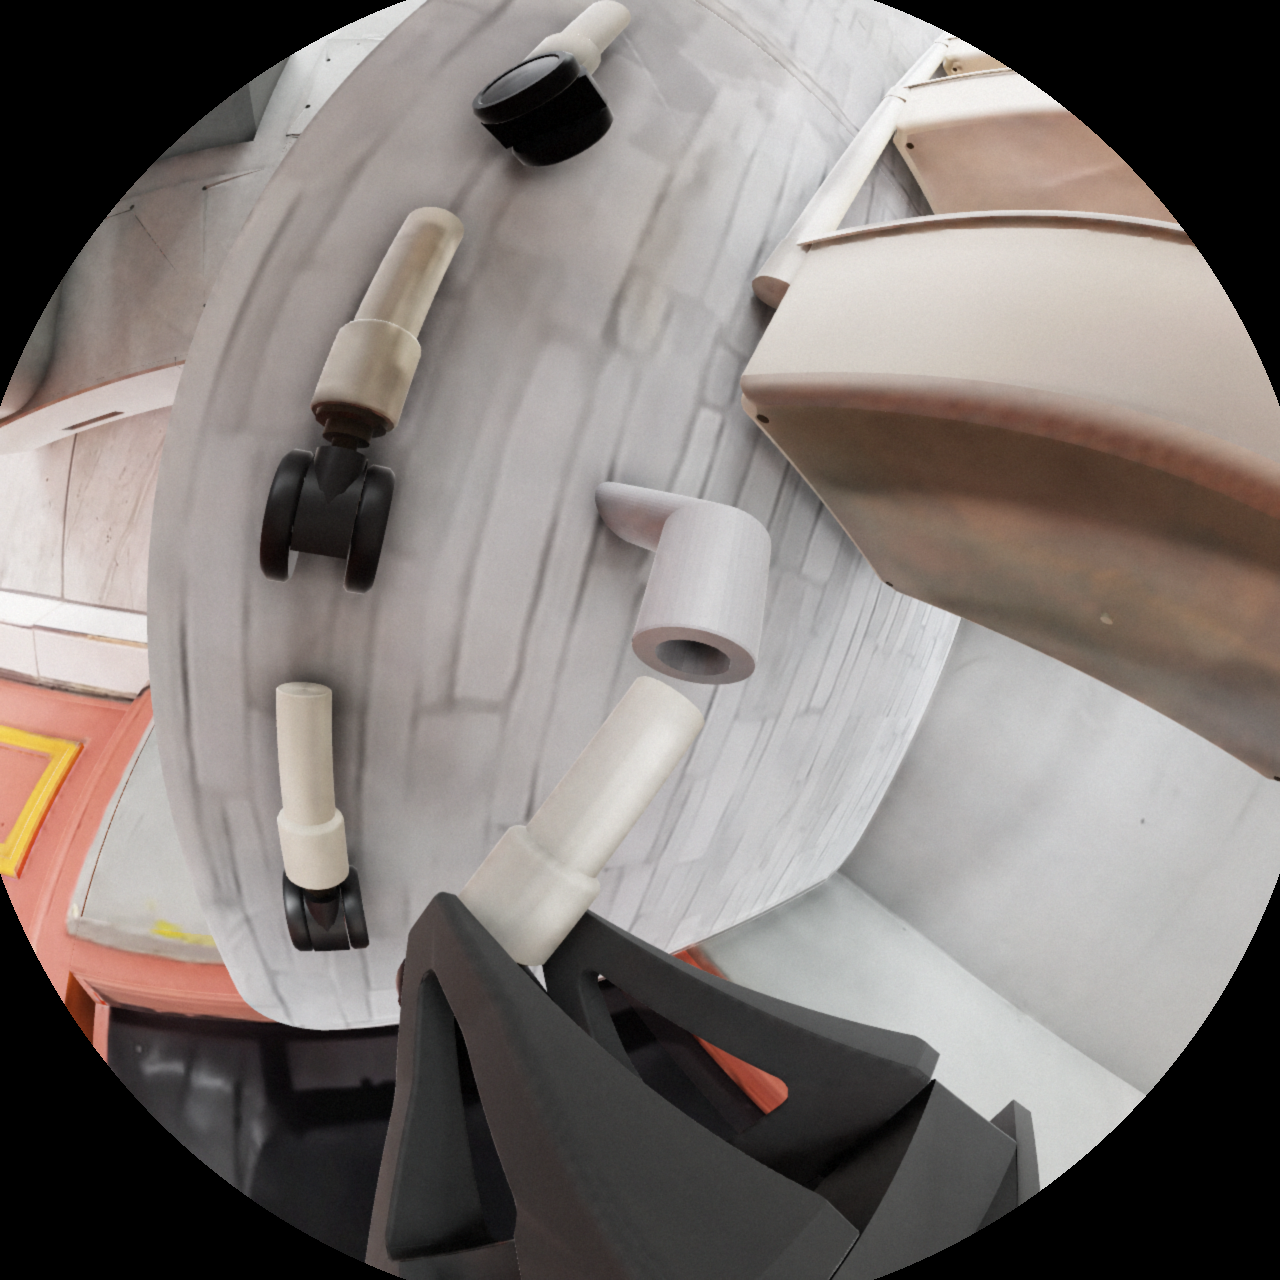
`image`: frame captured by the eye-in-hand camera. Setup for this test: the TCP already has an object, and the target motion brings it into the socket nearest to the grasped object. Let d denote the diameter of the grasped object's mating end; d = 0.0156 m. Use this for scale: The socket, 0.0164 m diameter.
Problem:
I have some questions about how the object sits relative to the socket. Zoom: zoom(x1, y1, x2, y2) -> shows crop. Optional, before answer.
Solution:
zoom(320, 520, 910, 1110)
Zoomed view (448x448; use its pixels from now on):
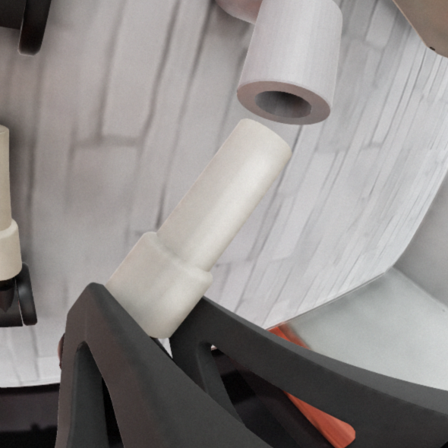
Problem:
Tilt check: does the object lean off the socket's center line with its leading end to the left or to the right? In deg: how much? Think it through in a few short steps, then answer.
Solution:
Leading end at (267, 136)
50 mm back along its center line: (149, 295)
If it were straight, that would be at (218, 332)
The difference has a component of 77.5 px to the left
At about 4.25 px/mm, that's 77.5 / 4.25 = 18.2 mm
Its back end leans asin(18.2 / 50) = 21° that way, so its leading end points to the right
So: right, 21 deg
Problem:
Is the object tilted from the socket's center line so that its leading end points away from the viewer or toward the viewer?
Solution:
toward
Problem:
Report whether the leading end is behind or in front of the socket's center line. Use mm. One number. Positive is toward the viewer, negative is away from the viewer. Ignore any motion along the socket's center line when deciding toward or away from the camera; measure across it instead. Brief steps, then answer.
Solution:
Leading end at (267, 136), socket at (283, 105)
Gap along the axis ≈ 11.7 mm
Pushed straight in, it lands at (276, 96)
Its miss has a component of 7.3 px toward the viewer
Scale that way ≈ 1.56 px/mm
Offset = 7.3 / 1.56 = 4.7 mm
So: +4.7
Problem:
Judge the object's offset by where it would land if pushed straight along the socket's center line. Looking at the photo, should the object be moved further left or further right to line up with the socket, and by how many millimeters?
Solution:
Further right, 2.4 mm
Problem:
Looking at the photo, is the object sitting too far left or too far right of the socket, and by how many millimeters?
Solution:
Too far left, 2.4 mm
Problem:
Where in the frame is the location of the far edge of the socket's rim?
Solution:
(280, 116)
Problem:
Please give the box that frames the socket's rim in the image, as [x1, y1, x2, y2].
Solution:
[254, 90, 312, 118]
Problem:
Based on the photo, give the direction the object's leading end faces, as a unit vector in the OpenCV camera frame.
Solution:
[0.57, -0.76, 0.31]
